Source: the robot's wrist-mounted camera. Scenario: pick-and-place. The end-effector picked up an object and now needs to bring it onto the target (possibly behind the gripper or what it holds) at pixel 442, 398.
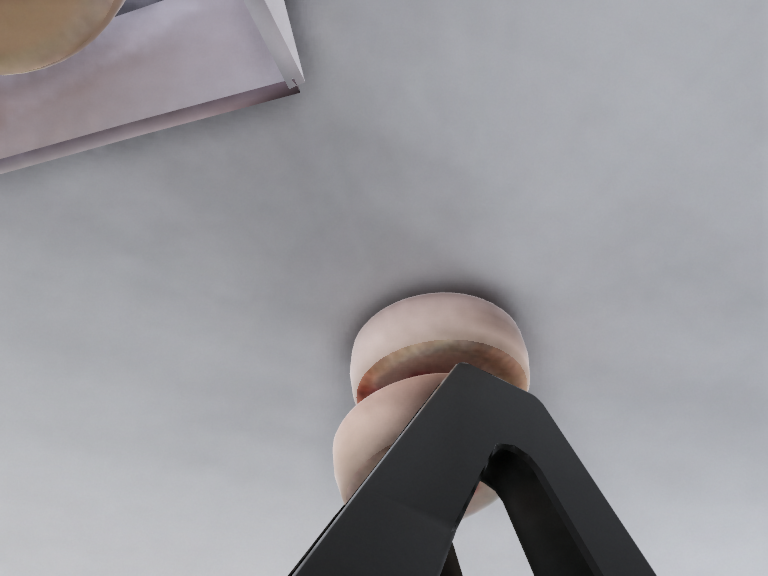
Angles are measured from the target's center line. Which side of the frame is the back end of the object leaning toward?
Right
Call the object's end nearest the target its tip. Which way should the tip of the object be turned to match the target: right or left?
Right
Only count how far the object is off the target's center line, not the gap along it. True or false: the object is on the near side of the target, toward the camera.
False
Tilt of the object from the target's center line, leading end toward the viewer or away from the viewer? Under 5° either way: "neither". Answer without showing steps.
neither
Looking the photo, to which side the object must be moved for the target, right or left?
Right
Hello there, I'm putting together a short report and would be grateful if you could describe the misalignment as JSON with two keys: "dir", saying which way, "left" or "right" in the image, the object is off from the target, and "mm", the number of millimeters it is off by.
{"dir": "left", "mm": 4}
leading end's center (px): [419, 426]
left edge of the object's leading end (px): [332, 447]
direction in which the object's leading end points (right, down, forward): [-0.21, -0.68, 0.70]
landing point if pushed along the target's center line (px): [417, 409]
